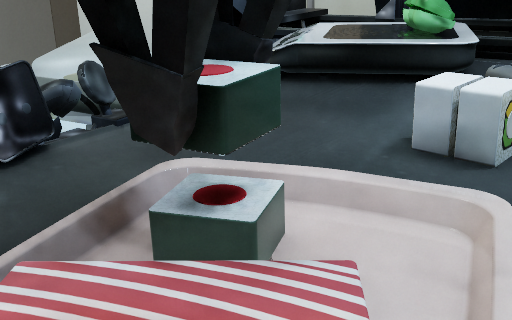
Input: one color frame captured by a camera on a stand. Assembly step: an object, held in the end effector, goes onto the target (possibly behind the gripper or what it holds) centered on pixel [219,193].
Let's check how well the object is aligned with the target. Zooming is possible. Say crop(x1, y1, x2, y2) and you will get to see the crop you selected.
crop(120, 30, 380, 290)
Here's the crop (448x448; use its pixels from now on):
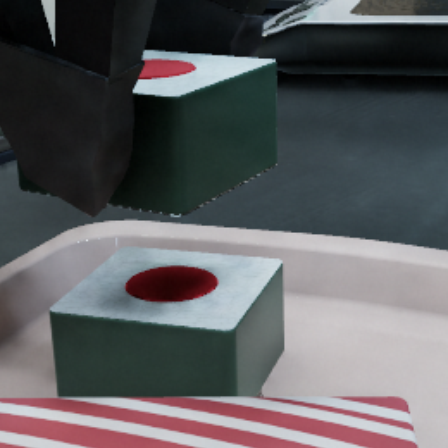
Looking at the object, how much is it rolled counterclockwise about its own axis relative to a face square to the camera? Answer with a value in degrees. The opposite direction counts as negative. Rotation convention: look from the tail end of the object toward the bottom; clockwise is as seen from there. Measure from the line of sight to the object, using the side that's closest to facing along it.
-35
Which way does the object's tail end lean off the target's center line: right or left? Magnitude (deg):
0°
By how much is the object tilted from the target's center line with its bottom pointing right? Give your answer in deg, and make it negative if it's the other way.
0
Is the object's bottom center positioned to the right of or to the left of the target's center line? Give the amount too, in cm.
Left, 0.3 cm
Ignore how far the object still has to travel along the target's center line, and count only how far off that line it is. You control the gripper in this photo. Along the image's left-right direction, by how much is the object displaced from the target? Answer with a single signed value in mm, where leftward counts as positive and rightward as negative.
+3 mm
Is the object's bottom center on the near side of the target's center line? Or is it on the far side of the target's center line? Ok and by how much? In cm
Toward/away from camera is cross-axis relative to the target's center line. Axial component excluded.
Far side, 0.1 cm
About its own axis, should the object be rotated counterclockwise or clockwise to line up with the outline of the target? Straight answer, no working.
Counterclockwise
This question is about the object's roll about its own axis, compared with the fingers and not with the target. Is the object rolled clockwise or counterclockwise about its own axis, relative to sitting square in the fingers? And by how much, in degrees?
Clockwise, 7°
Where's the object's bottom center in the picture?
(152, 178)
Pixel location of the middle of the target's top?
(171, 282)
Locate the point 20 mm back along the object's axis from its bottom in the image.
(146, 75)
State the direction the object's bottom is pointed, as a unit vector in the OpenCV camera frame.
[0.03, 0.94, 0.33]
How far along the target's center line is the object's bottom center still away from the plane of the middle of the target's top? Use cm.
2.1 cm
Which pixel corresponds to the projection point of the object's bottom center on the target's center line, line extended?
(166, 179)
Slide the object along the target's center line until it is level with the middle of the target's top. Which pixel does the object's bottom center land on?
(158, 280)
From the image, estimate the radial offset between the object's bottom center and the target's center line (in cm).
0.3 cm
